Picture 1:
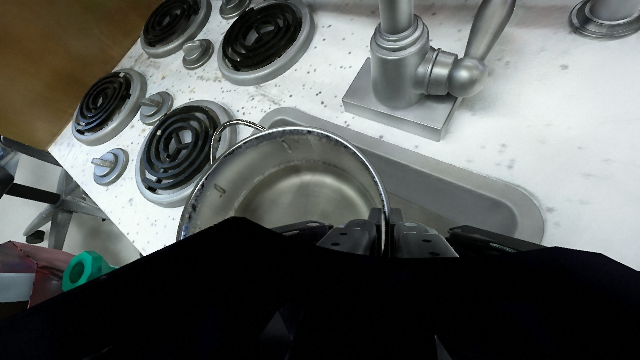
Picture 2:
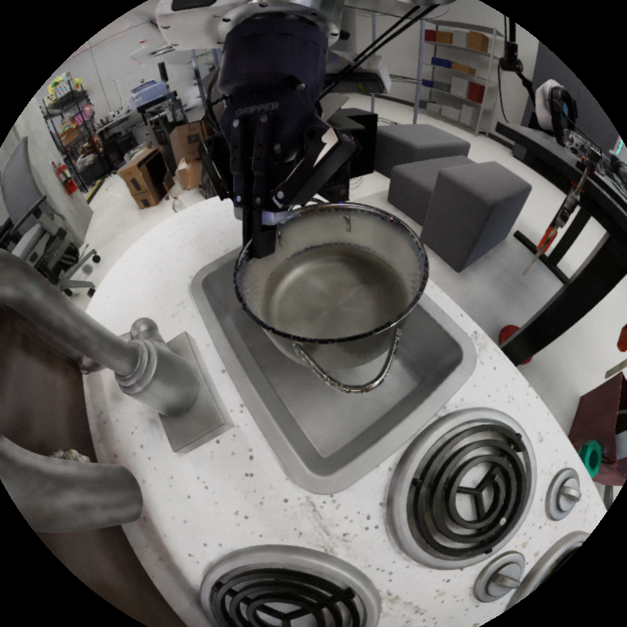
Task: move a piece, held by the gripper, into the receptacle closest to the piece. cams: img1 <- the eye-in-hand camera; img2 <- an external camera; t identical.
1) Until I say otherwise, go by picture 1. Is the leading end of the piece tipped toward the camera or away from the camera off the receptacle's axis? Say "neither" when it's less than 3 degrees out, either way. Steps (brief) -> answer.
If it were straight, the piece would be seen about 23° from end-on
It's seen about 19° from end-on
Its back end leans 23 - 19 = 4° toward the camera, so its leading end points away from the camera
Answer: Away
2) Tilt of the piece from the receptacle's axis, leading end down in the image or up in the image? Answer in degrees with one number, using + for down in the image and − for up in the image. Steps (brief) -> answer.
Leading end at (305,239)
50 mm back along its center line: (282,225)
If it were straight, that would be at (275,227)
The difference has a component of 3.9 px up in the image
At about 1.68 px/mm, that's 3.9 / 1.68 = 2.3 mm
Its back end leans asin(2.3 / 50) = 3° that way, so its leading end points down in the image
Answer: +3
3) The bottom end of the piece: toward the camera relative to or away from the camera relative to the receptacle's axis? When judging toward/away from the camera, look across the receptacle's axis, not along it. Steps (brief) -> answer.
Picture 1: leading end at (305,239), receptacle at (324,232)
Picture 2: leading end at (334,307), receptacle at (318,311)
Let g be the gap along the axis, d the offset away from picture 1's camera, and s the offset downward in picture 1
s ≈ 10.7 mm
In picture 1 it looks 10.4 mm out along the axis: 0.35 g + 0.94 d - 0.07 s = 10.4
In picture 2 it looks 2.8 mm out along the axis: 0.53 g - 0.67 d + 0.51 s = 2.8
Solving: g = 6.8 mm, d = 9.3 mm
Answer: Away
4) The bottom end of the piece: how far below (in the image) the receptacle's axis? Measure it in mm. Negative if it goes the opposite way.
+10.7
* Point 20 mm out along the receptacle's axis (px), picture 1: (316,228)
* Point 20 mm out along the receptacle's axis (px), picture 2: (317,298)
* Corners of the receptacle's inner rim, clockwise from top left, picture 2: (198,278), (317,216), (468,354), (318,483)
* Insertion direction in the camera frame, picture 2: [0.06, 0.53, 0.85]
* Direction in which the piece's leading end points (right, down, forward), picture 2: [0.14, 0.54, 0.83]
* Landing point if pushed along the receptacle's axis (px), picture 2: (334,311)
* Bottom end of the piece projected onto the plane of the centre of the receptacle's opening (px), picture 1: (309,240)
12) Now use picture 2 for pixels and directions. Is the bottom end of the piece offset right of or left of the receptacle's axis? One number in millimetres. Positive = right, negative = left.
+14.3
